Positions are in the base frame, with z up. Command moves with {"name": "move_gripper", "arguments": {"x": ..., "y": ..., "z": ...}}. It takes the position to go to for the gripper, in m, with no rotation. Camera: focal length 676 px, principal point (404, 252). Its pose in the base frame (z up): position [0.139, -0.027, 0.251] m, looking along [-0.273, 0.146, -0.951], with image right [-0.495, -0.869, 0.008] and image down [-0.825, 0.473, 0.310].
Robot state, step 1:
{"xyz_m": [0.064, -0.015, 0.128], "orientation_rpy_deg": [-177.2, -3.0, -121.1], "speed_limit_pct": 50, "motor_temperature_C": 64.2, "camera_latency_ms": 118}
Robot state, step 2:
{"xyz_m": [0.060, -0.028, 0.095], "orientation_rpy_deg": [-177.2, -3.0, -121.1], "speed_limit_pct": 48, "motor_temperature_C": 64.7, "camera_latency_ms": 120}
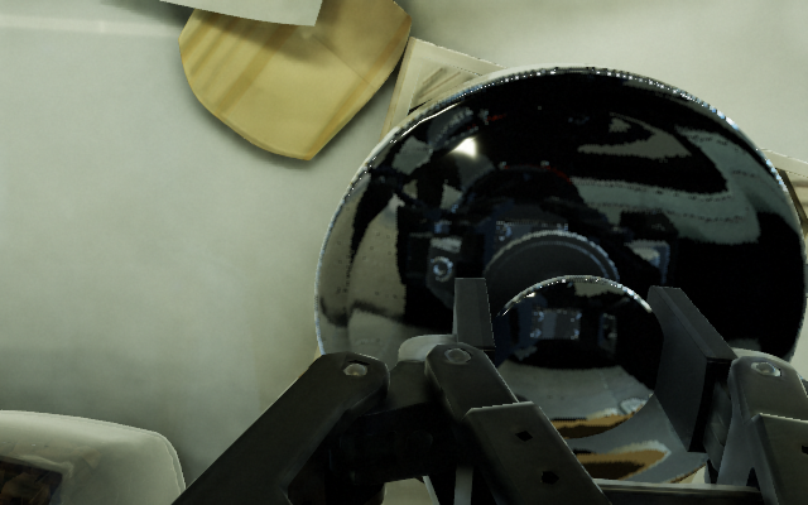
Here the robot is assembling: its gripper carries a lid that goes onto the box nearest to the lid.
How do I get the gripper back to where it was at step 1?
{"name": "move_gripper", "arguments": {"x": 0.064, "y": -0.015, "z": 0.128}}
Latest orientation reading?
[-177.2, -3.0, -121.1]
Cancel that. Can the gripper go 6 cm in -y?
{"name": "move_gripper", "arguments": {"x": 0.060, "y": -0.088, "z": 0.095}}
